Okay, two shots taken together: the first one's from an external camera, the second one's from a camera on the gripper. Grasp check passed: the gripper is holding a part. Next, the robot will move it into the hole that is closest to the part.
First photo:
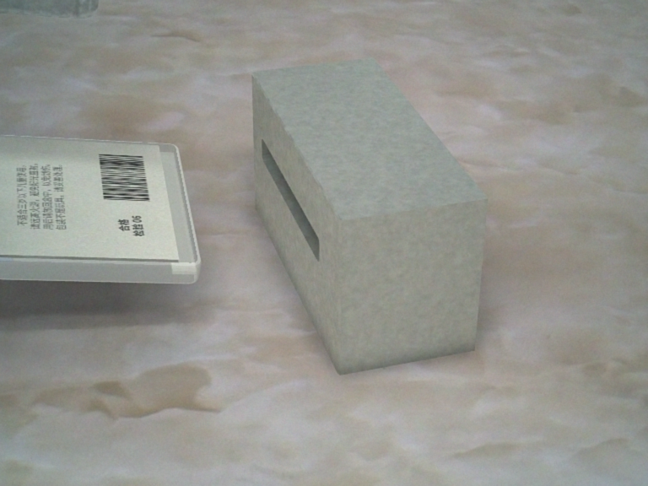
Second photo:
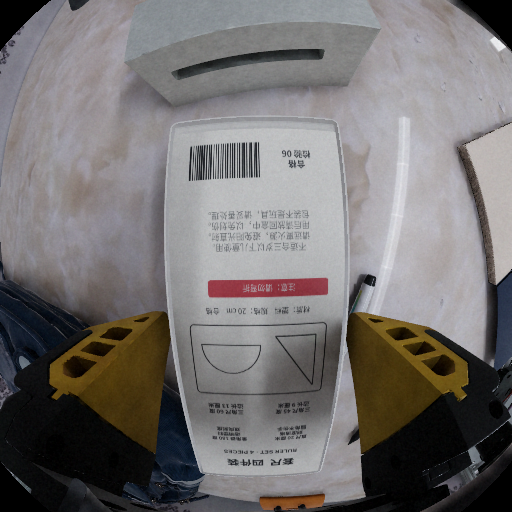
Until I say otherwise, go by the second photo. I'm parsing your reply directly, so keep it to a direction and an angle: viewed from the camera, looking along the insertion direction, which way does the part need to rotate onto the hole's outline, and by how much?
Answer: counterclockwise 5.3°
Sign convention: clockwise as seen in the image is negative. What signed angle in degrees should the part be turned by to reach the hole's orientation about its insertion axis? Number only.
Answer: 5.3
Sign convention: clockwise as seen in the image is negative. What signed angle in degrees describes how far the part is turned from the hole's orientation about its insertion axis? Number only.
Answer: -5.3
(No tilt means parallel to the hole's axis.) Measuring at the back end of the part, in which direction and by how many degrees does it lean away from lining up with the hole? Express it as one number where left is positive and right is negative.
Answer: +5.2°
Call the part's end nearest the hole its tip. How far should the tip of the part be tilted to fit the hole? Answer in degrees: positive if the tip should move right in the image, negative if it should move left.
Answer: -5.2°
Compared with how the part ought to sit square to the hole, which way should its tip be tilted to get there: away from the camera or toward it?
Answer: Toward it
